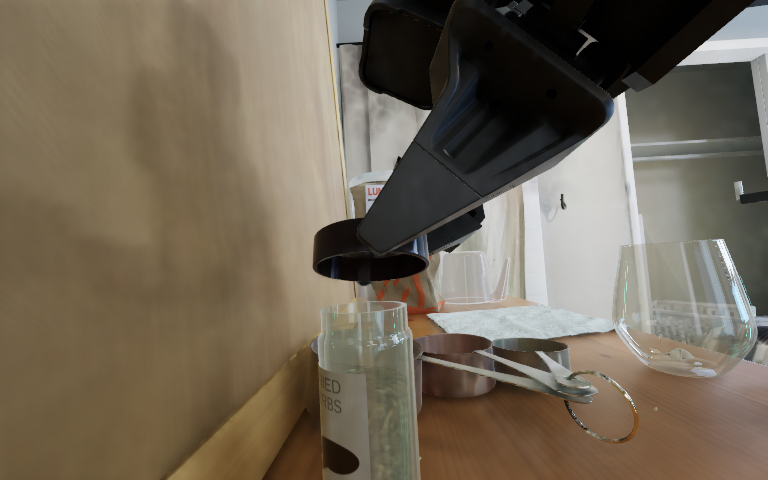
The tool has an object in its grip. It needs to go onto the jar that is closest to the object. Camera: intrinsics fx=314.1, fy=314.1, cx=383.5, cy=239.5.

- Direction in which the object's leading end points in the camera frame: [0.04, 0.94, -0.35]
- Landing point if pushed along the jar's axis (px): (373, 313)
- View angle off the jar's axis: 82.5°
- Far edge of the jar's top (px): (364, 301)
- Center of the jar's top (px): (364, 306)

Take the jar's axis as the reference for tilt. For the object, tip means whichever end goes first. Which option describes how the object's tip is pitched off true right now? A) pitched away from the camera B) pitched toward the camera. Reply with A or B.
B
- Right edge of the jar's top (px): (406, 303)
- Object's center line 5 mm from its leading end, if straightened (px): (370, 255)
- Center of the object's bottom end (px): (371, 268)
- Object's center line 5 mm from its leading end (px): (371, 256)

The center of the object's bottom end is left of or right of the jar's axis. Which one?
Right

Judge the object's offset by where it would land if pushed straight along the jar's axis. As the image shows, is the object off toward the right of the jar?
Yes
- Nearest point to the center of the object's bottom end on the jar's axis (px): (362, 268)
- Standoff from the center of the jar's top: 17 mm

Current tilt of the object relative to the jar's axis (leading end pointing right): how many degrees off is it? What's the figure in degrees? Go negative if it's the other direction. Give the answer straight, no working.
-1.7

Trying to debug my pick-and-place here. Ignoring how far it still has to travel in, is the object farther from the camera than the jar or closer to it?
Closer
